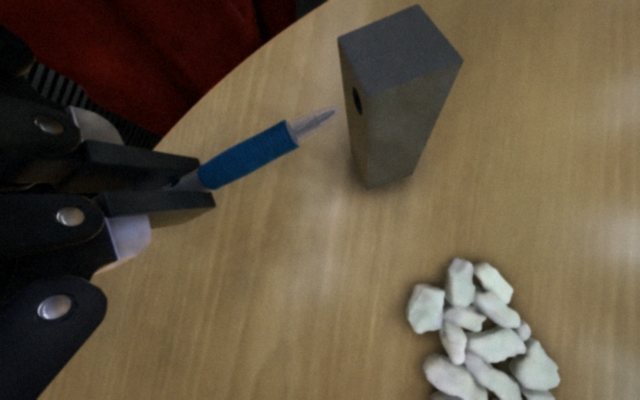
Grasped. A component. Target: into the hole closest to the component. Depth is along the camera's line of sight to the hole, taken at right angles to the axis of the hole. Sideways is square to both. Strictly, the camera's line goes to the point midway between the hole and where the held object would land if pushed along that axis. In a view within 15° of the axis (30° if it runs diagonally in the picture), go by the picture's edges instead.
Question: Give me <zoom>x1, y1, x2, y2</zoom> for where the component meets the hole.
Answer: <zoom>280, 20, 420, 160</zoom>
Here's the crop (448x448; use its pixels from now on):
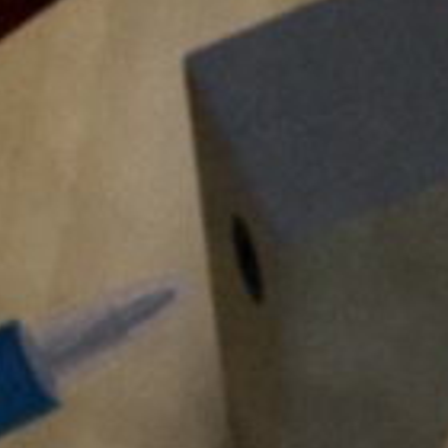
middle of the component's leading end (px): (188, 285)
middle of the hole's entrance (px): (247, 260)
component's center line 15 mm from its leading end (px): (65, 351)
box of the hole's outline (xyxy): [232, 213, 263, 305]
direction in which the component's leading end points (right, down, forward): [0.89, -0.39, -0.24]
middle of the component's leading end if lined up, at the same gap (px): (188, 283)
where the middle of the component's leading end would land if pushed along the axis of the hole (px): (247, 262)
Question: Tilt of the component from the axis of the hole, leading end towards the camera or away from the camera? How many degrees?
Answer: towards, 7°
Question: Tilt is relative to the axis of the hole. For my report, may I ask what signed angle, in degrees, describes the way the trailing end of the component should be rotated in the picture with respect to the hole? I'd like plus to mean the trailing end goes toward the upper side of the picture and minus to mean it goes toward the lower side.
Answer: +7°
